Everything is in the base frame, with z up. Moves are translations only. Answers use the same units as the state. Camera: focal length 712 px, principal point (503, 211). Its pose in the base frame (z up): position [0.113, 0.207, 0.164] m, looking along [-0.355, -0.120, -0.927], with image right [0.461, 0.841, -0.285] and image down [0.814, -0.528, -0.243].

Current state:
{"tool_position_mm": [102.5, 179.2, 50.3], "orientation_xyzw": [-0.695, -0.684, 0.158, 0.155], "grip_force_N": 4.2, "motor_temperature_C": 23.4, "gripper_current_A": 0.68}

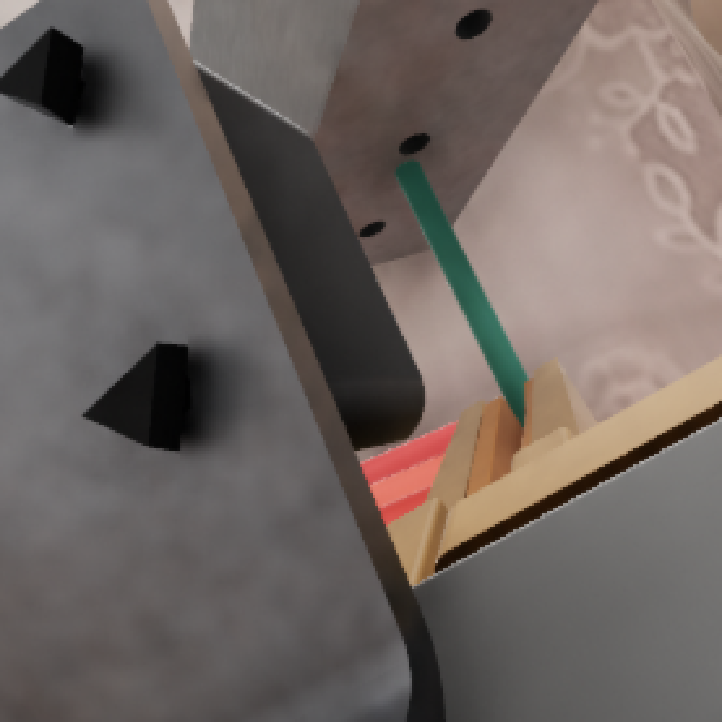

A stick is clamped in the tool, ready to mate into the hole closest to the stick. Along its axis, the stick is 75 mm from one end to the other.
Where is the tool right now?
[102.5, 179.2, 50.3]
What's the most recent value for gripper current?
0.68 A
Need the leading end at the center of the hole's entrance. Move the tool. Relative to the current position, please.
[-2.4, 3.6, 1.1]
